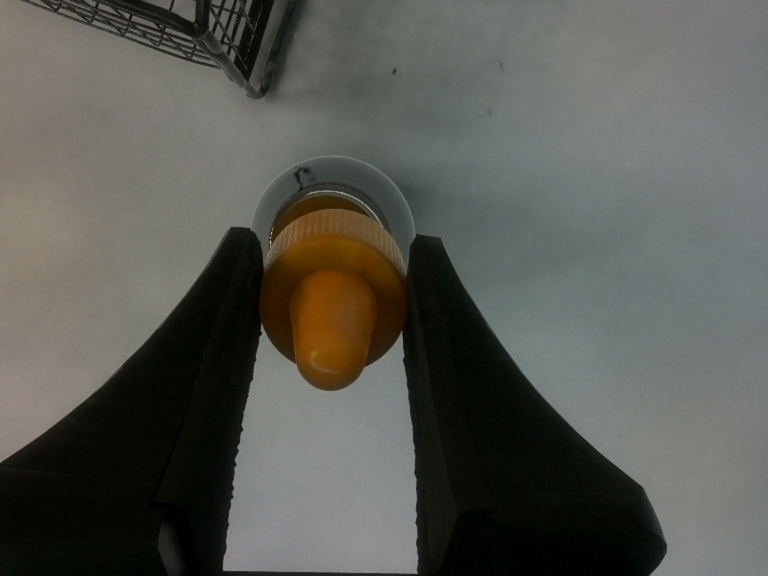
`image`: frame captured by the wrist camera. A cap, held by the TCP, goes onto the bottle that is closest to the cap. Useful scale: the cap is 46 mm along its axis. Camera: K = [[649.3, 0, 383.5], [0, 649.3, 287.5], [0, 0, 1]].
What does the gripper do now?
Tilt the cap's tail end 14° toward the top of the picture, pivoting on its leading end. Shift the cap 2.0 mm left and 5.7 mm toward the top of the picture. Then guide it straight on.

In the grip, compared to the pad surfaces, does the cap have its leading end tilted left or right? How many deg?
0°
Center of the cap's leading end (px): (335, 276)
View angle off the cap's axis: 19°
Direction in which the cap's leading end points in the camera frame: [-0.05, -0.34, 0.94]

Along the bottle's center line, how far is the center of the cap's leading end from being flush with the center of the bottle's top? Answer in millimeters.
Unclear from nearly end-on: about 0 to 17 mm. A side view would settle it.
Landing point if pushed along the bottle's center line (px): (335, 273)
